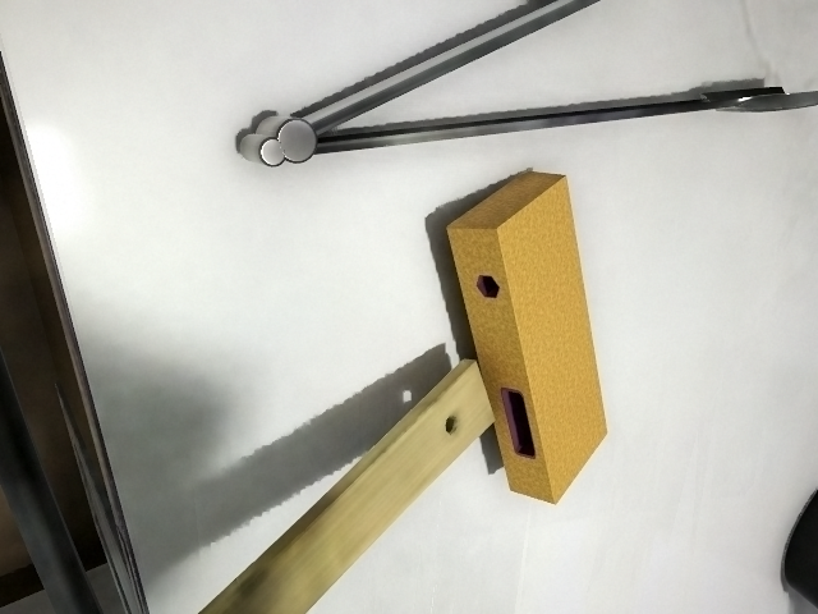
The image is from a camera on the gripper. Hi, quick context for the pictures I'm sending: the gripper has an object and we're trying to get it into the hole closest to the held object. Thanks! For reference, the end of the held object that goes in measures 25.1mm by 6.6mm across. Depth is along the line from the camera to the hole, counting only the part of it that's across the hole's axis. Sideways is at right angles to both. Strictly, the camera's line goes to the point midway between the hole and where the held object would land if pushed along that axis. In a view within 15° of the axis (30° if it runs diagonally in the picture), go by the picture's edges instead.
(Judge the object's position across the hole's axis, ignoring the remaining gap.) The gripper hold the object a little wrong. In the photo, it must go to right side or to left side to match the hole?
Right side
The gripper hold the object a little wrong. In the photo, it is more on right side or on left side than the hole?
Left side
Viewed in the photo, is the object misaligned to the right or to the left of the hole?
Left
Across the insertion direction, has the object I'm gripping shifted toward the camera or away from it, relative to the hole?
It has shifted toward the camera.
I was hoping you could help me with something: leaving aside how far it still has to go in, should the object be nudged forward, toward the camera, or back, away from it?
back
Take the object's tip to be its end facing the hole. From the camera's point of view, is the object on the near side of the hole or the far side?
The near side.
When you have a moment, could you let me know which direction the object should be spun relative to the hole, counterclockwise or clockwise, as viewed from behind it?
Clockwise
